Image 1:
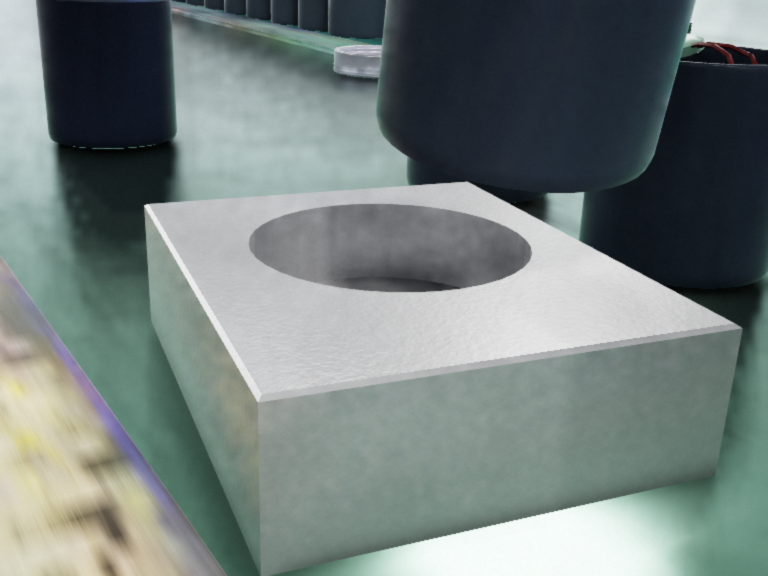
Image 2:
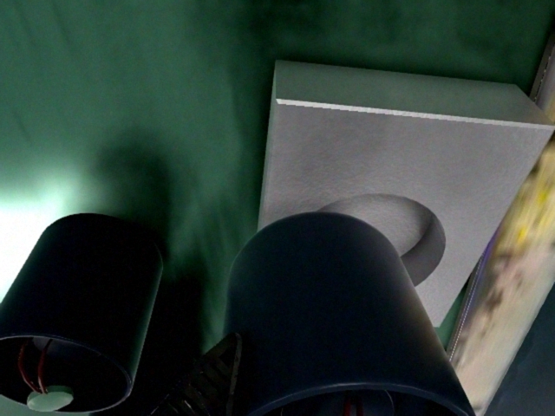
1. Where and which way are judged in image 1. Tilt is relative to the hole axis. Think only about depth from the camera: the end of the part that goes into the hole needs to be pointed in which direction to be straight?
Toward the camera
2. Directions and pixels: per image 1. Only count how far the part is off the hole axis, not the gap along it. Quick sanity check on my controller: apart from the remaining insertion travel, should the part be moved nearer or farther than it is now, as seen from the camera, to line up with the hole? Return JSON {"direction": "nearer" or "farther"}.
{"direction": "nearer"}
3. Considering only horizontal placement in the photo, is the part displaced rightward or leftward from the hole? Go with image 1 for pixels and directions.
It's displaced rightward.
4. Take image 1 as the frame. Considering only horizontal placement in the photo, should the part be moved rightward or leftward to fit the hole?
It should be moved leftward.
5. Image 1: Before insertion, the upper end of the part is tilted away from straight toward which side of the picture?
Right
